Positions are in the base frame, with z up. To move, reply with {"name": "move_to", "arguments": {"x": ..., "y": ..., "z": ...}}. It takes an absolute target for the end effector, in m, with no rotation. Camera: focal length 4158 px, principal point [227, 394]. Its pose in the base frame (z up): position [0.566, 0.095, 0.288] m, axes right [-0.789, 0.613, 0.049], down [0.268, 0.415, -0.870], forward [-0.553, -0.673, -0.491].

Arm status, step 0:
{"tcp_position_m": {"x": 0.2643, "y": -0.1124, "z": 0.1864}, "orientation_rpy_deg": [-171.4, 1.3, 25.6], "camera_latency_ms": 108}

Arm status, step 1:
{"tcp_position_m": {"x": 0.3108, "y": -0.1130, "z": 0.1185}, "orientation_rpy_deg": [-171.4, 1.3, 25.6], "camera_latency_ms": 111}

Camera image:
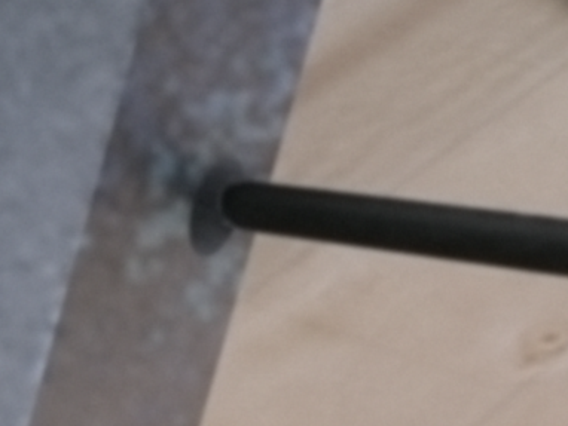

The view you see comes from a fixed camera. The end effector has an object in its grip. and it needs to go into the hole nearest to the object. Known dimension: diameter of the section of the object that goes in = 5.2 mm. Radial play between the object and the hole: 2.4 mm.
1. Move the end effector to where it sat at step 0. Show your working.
Now at {"x": 0.3108, "y": -0.1130, "z": 0.1185}
Move by {"x": -0.0465, "y": 0.0006, "z": 0.0679}
x: 0.3108 - 0.0465 = 0.2643
y: -0.1130 + 0.0006 = -0.1124
z: 0.1185 + 0.0679 = 0.1864
Answer: {"name": "move_to", "arguments": {"x": 0.2643, "y": -0.1124, "z": 0.1864}}

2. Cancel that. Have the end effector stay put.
{"name": "move_to", "arguments": {"x": 0.3108, "y": -0.1130, "z": 0.1185}}

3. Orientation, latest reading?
[-171.4, 1.3, 25.6]
